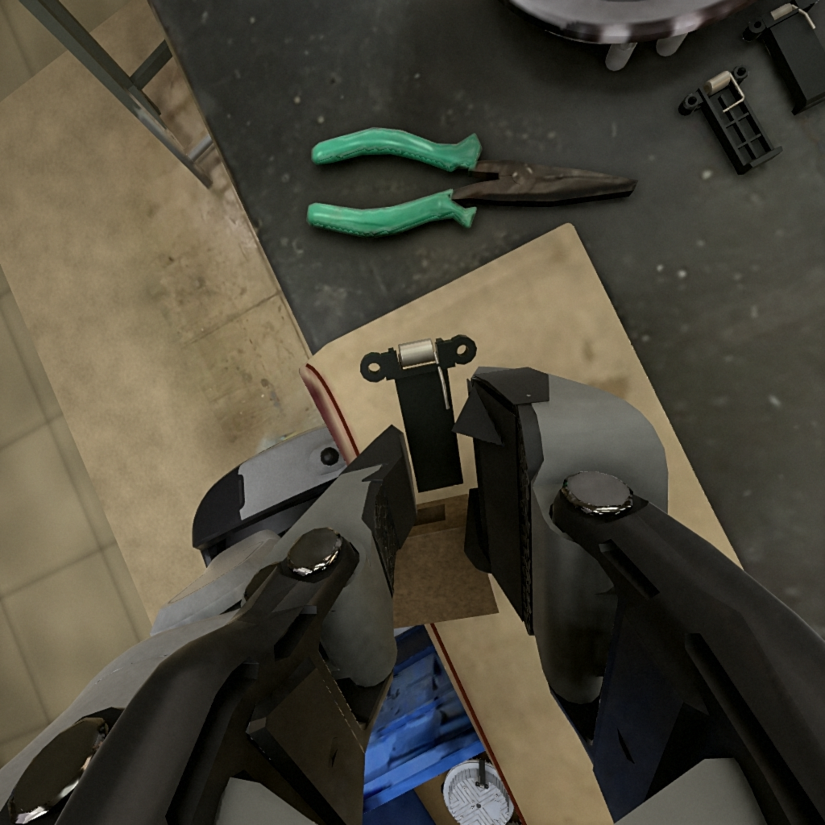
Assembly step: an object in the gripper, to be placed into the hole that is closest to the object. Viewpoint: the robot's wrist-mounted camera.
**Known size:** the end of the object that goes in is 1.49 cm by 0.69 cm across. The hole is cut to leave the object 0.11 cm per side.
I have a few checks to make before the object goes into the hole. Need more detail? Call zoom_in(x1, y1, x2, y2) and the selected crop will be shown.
zoom_in(290, 360, 580, 650)
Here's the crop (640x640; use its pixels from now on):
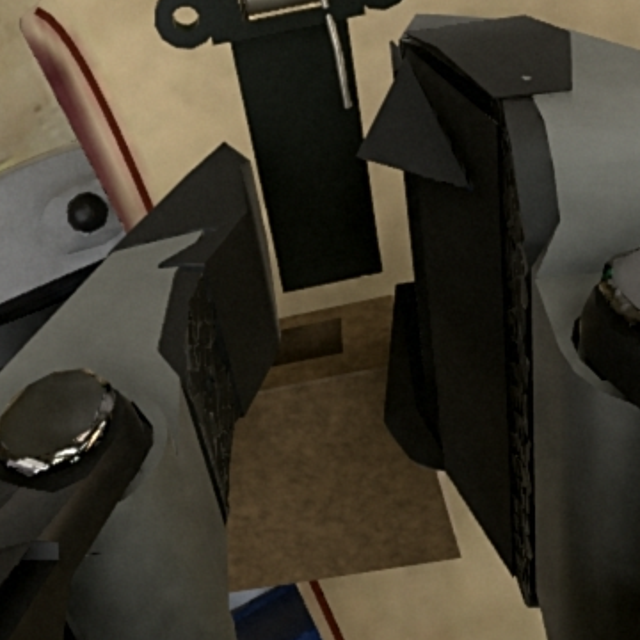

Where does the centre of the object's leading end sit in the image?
(330, 276)

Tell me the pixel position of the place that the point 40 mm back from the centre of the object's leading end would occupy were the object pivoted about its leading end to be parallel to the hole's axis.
(251, 27)

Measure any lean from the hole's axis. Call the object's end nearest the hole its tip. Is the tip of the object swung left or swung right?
It's swung left.

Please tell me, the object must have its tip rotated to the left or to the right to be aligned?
To the right.

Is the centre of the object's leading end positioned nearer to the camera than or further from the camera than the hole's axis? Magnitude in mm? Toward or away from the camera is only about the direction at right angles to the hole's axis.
Nearer, 7.7 mm

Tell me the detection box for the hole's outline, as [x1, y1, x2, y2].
[241, 317, 343, 373]

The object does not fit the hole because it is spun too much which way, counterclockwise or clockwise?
counterclockwise

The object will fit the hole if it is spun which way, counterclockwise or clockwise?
clockwise

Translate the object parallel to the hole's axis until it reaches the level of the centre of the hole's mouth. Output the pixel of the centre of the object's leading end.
(355, 355)

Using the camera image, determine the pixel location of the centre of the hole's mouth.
(292, 344)

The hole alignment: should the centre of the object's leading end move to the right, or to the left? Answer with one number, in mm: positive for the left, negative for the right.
9.1

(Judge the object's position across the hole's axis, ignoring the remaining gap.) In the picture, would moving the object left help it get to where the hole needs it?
Yes

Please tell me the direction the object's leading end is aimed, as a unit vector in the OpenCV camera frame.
[0.18, 0.89, 0.41]

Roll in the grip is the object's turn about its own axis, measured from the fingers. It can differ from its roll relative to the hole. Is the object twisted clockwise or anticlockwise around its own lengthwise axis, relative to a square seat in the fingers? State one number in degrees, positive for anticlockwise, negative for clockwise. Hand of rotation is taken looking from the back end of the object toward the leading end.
7

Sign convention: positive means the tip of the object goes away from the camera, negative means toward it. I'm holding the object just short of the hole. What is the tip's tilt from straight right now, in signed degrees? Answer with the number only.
5
